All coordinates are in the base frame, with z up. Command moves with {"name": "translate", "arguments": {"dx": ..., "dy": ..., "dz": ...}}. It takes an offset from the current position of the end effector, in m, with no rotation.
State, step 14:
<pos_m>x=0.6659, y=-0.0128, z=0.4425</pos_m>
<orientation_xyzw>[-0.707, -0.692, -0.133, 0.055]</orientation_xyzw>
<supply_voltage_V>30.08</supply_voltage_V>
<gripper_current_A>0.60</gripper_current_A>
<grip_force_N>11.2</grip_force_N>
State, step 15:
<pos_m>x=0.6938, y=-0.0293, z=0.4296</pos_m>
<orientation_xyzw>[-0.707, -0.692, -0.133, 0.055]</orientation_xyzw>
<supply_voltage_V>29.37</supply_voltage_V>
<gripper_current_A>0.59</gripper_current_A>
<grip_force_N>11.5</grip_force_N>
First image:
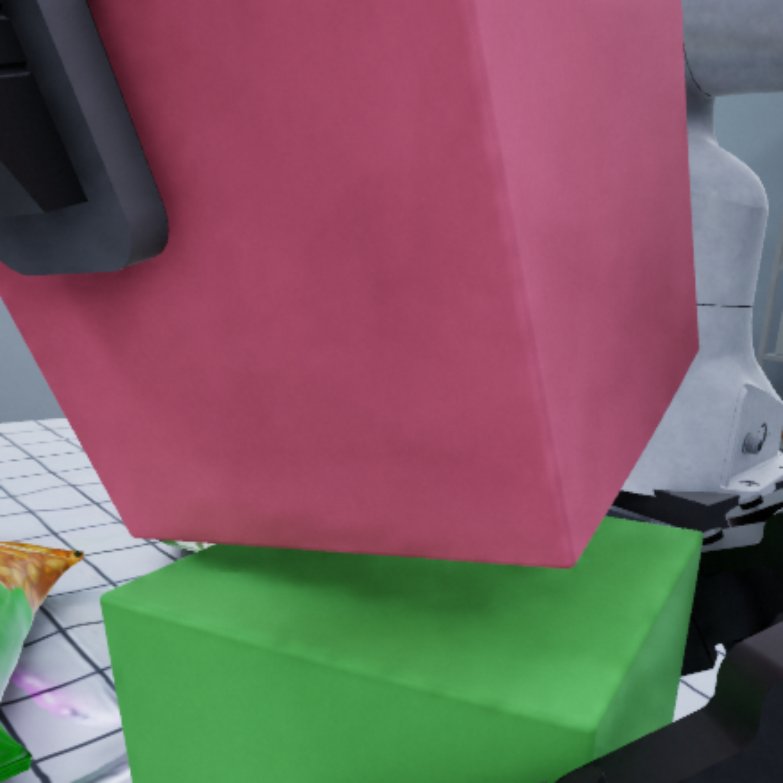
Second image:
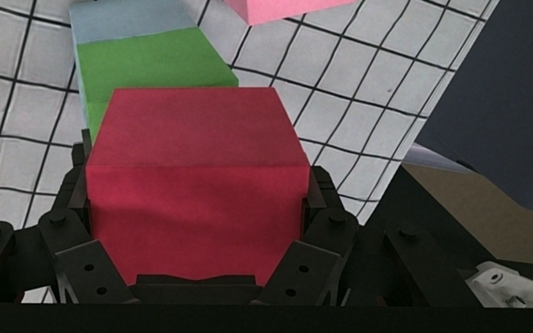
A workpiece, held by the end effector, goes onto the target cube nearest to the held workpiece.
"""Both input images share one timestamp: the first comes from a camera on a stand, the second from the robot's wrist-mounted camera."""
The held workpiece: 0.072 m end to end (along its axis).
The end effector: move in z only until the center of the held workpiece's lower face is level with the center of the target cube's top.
{"name": "translate", "arguments": {"dx": 0.0000, "dy": 0.0000, "dz": -0.0164}}

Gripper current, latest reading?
0.59 A
